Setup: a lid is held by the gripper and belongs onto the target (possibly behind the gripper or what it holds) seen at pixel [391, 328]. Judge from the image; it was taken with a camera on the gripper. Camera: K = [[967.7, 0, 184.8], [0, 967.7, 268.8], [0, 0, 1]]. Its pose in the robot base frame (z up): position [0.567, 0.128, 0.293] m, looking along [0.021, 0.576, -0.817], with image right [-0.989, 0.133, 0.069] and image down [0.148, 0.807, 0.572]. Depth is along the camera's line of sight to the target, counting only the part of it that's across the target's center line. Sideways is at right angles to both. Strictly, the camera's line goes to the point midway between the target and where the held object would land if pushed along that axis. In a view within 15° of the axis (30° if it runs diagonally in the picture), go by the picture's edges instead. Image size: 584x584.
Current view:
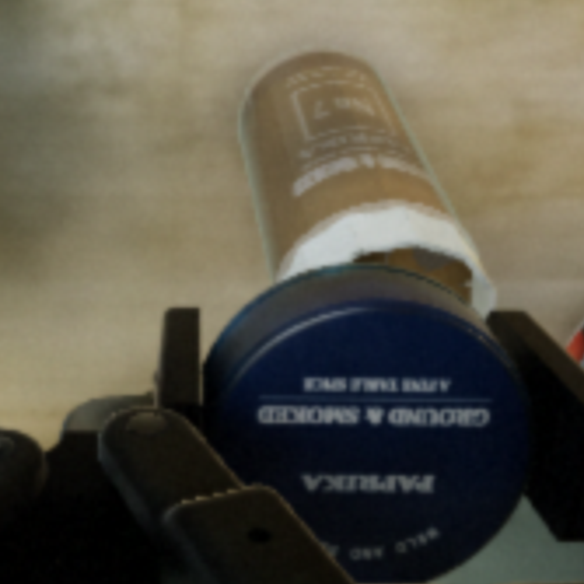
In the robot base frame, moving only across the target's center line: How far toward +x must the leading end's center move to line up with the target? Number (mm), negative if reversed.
-17.3

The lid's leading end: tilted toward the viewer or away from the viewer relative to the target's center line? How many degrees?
16 deg away

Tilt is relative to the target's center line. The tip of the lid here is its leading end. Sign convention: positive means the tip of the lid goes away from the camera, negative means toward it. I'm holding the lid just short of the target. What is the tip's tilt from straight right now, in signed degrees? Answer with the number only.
16

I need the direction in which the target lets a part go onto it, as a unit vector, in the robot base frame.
[0.00, 0.00, -1.00]

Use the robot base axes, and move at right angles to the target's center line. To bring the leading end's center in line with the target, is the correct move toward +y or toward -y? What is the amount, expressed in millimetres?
21.2 mm +y

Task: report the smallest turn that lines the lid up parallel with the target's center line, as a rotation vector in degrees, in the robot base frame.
[-16, -1, 0]

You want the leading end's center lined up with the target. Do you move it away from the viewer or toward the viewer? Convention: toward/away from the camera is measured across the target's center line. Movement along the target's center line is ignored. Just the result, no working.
away

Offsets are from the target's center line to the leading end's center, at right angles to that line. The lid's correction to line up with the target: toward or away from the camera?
Away

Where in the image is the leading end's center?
[350, 409]

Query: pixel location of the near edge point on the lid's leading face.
[298, 272]

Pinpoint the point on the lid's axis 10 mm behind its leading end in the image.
[362, 439]

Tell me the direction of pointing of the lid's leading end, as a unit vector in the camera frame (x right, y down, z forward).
[-0.02, -0.33, 0.95]

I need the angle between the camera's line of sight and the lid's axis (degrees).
29

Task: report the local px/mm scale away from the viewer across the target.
3.5

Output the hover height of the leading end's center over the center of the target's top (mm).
43.8

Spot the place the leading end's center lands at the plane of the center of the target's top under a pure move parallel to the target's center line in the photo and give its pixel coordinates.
[305, 260]
